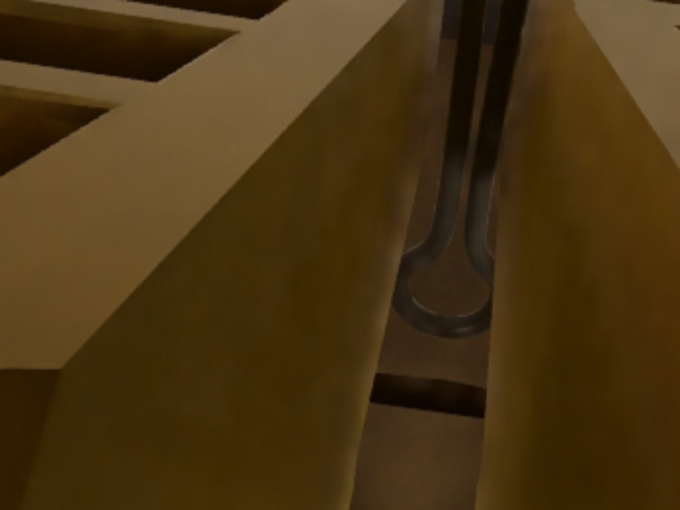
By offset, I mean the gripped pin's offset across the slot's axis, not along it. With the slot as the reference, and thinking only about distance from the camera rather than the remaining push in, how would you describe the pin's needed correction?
Further from the camera
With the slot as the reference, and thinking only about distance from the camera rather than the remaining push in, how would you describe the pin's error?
Closer to the camera than the target
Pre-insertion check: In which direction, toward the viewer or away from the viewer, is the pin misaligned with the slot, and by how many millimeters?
Toward the viewer, 2.8 mm
